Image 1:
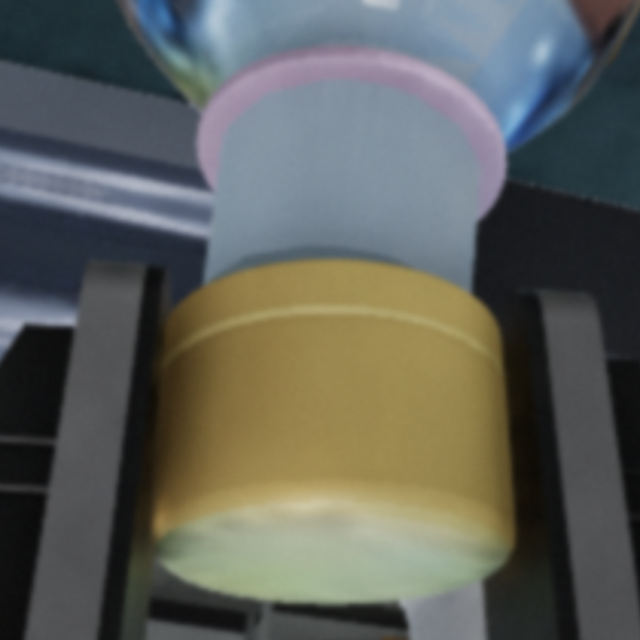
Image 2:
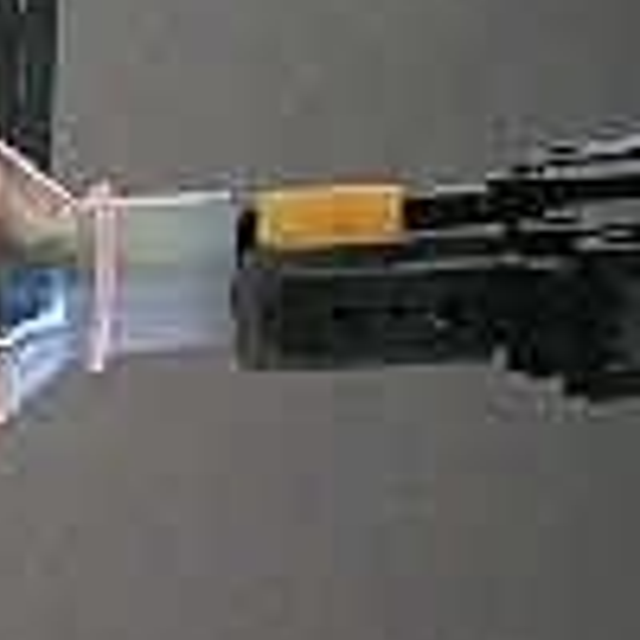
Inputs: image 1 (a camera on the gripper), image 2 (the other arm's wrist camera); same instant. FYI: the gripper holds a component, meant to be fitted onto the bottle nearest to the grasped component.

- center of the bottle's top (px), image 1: (333, 322)
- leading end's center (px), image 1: (331, 346)
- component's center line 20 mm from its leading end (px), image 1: (330, 551)
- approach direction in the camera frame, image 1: [0.10, -0.86, 0.51]
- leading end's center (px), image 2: (253, 283)
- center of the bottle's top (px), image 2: (225, 267)
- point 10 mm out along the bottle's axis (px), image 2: (290, 262)
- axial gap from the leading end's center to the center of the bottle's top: 4.6 mm
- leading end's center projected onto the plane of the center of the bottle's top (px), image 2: (223, 285)
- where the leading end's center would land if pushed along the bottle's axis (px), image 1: (336, 304)
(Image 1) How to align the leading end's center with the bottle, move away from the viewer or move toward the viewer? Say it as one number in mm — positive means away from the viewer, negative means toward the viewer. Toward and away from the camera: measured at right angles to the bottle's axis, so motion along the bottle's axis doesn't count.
3.4
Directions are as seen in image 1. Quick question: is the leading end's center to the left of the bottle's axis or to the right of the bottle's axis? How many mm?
0.0 mm
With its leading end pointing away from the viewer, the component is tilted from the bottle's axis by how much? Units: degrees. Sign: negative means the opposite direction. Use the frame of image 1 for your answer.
-1
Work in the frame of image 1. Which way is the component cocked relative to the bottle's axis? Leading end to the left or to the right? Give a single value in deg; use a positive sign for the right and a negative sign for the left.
-6
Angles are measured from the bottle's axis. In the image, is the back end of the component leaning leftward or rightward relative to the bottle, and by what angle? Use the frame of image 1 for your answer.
Rightward, 6°
